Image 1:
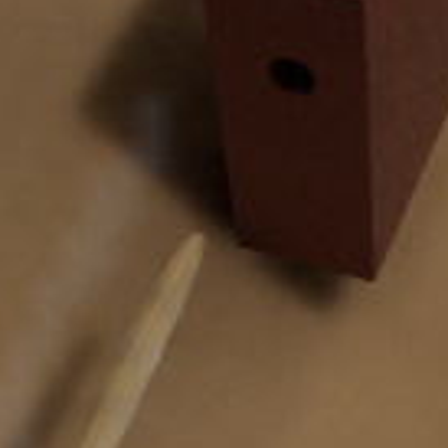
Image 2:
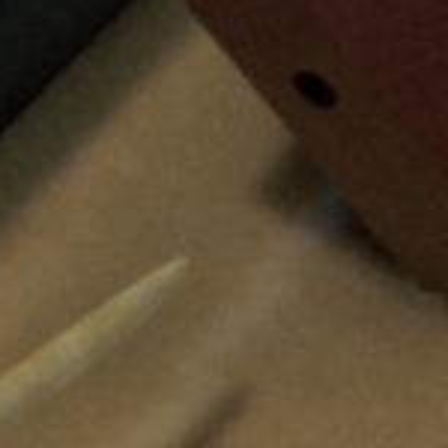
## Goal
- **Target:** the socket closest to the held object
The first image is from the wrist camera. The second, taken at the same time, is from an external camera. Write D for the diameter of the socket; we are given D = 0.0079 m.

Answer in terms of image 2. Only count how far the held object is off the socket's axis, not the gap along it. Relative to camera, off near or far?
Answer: Far
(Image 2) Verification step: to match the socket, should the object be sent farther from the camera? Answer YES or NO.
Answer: NO
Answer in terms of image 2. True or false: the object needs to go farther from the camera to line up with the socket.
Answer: False
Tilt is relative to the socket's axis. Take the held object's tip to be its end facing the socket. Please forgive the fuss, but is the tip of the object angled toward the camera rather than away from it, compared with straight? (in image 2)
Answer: No
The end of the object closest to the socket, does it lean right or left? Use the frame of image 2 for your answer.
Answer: It leans right.
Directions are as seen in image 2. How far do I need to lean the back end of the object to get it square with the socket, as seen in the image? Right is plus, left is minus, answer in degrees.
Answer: 11°
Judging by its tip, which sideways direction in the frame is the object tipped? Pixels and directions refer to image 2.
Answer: Right
